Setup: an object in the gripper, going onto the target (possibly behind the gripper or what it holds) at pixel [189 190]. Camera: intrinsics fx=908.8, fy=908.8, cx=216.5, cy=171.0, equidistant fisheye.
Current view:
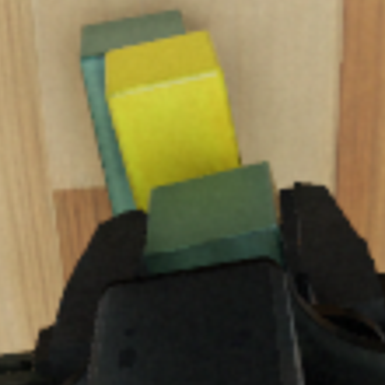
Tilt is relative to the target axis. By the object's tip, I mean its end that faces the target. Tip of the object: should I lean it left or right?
Left.
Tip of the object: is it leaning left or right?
Right.
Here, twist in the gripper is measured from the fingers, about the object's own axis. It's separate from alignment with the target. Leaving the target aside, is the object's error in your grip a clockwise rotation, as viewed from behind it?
No
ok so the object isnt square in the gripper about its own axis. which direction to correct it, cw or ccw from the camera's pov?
cw
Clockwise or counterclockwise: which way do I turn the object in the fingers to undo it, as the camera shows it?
clockwise
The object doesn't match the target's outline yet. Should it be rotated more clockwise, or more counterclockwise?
It should be rotated more clockwise.
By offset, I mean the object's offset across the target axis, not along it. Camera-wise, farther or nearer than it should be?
Farther
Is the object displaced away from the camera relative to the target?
Yes
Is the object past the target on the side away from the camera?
Yes
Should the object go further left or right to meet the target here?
left
